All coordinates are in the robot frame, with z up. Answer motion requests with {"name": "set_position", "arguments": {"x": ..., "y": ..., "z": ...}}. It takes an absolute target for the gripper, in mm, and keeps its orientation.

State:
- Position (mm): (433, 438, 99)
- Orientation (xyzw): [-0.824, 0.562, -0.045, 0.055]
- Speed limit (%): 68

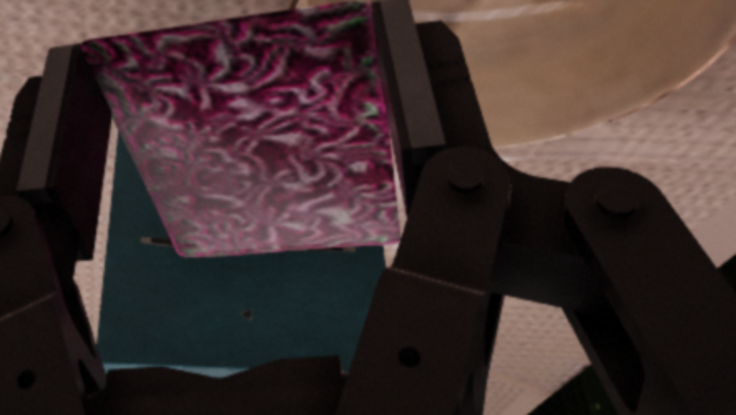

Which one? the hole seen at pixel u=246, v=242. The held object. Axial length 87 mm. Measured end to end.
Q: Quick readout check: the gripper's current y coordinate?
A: 438

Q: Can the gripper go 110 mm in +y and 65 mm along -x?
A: {"name": "set_position", "arguments": {"x": 368, "y": 548, "z": 99}}
